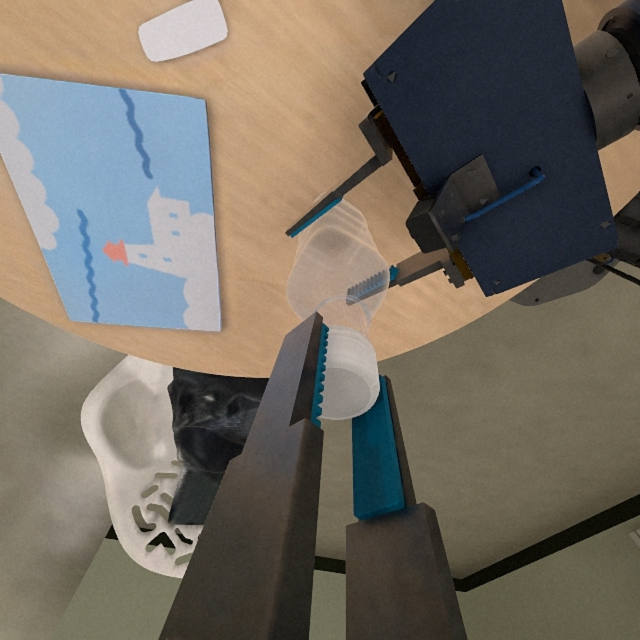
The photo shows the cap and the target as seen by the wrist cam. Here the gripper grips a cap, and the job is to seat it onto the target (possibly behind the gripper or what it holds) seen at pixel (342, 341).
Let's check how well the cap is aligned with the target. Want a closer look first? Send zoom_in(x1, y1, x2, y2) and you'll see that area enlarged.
zoom_in(260, 260, 410, 410)
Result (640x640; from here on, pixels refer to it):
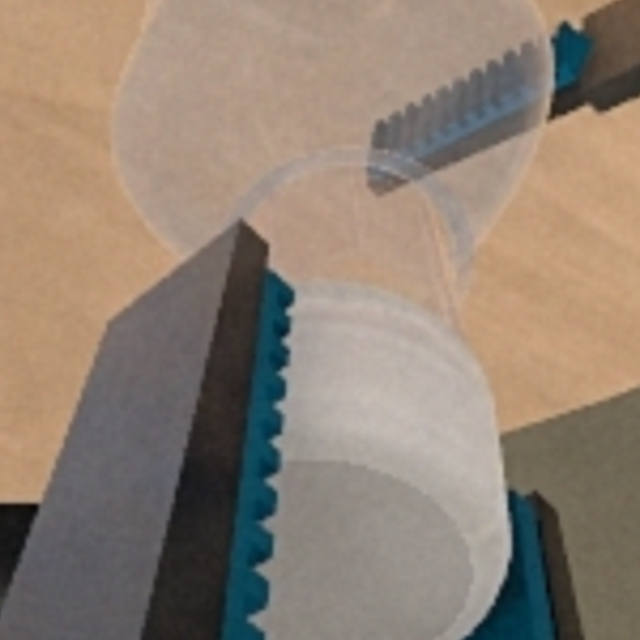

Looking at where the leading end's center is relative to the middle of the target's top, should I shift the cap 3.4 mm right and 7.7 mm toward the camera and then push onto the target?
Not yet. That move goes the wrong way. Tilt the cap's rear end 3.9° right, pivoting on its leading end. Shift the cap 3.4 mm right and 7.7 mm away from the camera. Then push it straight on.

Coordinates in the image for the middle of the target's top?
x=350, y=347

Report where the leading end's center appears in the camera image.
x=322, y=402

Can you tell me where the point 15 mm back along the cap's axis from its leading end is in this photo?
x=317, y=514

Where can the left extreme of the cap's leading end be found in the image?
x=164, y=406

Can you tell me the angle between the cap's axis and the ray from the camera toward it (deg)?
40.8°

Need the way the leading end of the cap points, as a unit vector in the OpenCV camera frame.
[0.07, -0.56, 0.83]

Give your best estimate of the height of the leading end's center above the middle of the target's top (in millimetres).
18.4 mm

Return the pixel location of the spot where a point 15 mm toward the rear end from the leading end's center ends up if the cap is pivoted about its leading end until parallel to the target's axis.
x=329, y=512

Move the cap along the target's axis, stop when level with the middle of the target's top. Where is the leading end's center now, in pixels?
x=315, y=295
